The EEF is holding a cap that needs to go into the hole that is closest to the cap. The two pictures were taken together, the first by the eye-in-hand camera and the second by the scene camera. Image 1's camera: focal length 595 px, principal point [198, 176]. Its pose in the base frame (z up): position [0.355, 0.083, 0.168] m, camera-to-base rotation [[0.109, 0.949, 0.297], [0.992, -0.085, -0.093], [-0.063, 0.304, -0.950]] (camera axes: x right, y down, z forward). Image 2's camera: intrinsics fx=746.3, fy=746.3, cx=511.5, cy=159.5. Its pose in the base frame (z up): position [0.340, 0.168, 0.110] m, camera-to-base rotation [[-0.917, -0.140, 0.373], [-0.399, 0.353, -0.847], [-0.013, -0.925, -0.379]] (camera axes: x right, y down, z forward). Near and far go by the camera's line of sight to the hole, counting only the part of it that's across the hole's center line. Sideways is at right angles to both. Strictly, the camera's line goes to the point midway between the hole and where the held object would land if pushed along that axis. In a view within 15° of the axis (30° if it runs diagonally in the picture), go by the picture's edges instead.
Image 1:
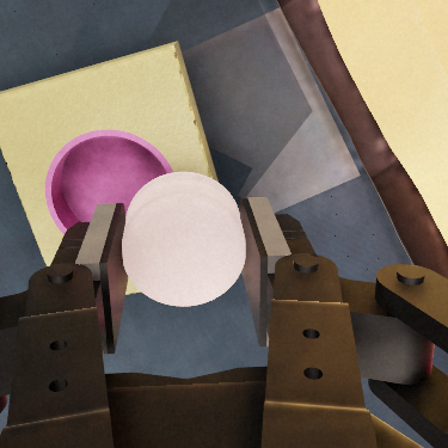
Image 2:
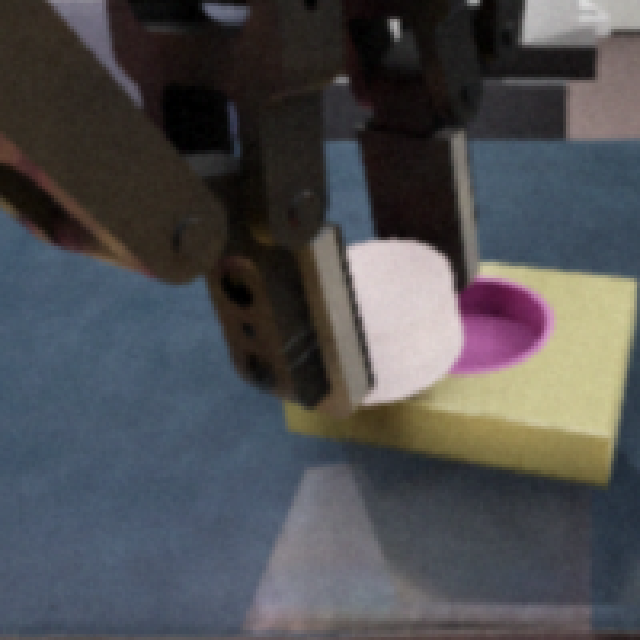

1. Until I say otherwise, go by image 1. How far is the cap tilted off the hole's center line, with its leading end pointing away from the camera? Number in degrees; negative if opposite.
0

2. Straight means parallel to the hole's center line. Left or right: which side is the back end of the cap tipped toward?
Right

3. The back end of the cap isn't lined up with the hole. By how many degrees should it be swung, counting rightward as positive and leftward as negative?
-6°
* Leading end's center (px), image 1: [183, 225]
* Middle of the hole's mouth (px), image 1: [111, 195]
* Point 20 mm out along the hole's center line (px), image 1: [95, 222]
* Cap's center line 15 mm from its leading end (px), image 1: [184, 250]
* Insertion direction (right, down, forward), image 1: [0.06, -0.30, 0.95]
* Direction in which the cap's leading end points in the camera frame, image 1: [-0.04, -0.34, 0.94]
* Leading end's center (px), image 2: [386, 347]
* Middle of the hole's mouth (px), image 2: [469, 320]
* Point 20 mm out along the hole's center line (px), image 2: [466, 241]
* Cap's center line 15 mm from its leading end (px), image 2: [373, 288]
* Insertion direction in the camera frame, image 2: [0.01, 0.93, 0.38]
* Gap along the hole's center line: 3.1 mm
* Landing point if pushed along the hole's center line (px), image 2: [387, 360]
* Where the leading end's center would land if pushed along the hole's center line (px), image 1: [184, 221]
